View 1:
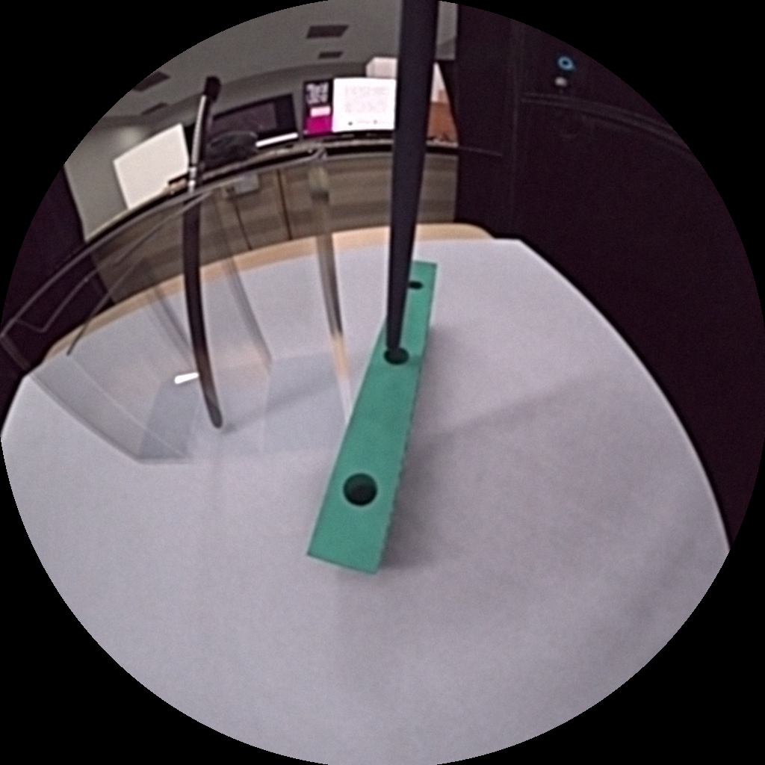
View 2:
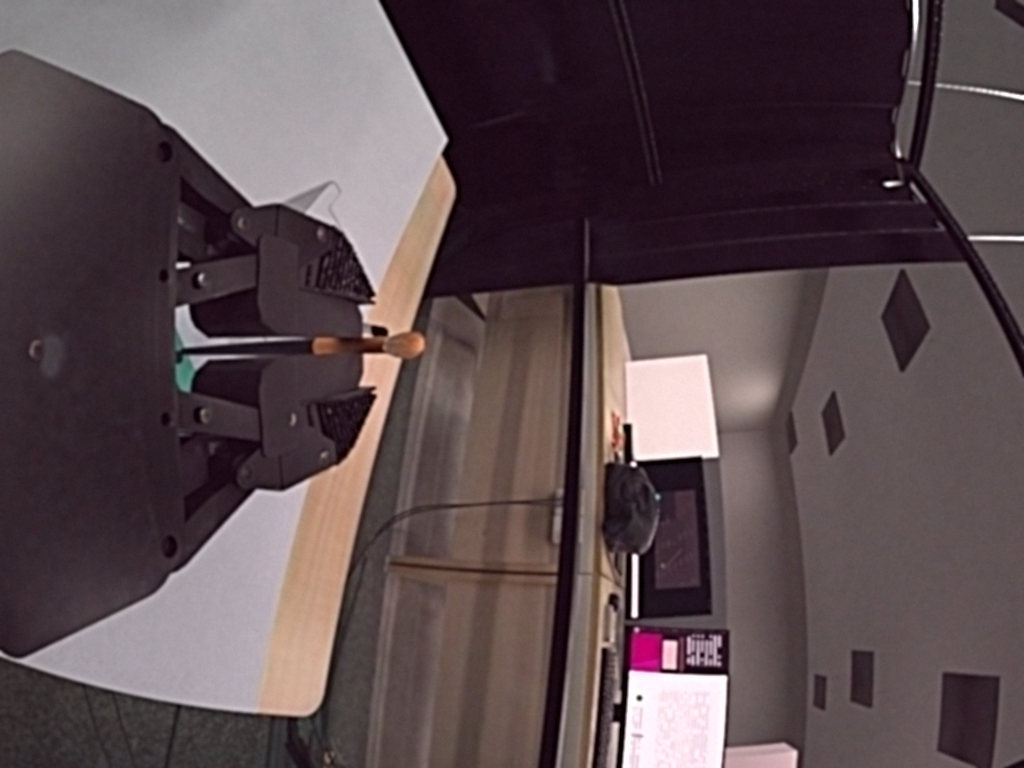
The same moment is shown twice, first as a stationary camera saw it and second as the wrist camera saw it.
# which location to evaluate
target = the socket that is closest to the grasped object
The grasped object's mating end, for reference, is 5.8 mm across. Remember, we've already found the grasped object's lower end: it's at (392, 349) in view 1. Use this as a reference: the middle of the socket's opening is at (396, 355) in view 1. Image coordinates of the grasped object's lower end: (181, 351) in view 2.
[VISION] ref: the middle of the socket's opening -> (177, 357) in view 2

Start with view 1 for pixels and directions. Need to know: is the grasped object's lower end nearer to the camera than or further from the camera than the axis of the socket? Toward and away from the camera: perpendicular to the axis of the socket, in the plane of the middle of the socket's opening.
nearer
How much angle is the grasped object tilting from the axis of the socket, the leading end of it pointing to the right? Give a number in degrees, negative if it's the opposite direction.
-3
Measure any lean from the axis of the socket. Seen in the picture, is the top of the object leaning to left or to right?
right
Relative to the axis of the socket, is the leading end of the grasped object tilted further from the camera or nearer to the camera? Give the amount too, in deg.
6° nearer
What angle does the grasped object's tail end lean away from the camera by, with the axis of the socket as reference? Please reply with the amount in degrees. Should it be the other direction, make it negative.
6
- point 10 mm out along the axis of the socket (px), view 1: (397, 331)
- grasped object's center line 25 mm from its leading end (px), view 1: (399, 268)
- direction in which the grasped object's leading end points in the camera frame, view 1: [-0.05, 0.68, 0.73]
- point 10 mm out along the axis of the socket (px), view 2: (186, 355)
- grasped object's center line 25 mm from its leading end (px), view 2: (205, 350)
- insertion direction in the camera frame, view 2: [-0.94, 0.09, 0.32]
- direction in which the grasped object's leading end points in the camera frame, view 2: [-0.95, -0.02, 0.30]
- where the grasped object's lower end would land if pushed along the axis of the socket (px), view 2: (177, 352)
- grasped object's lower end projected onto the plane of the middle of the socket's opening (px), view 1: (391, 360)
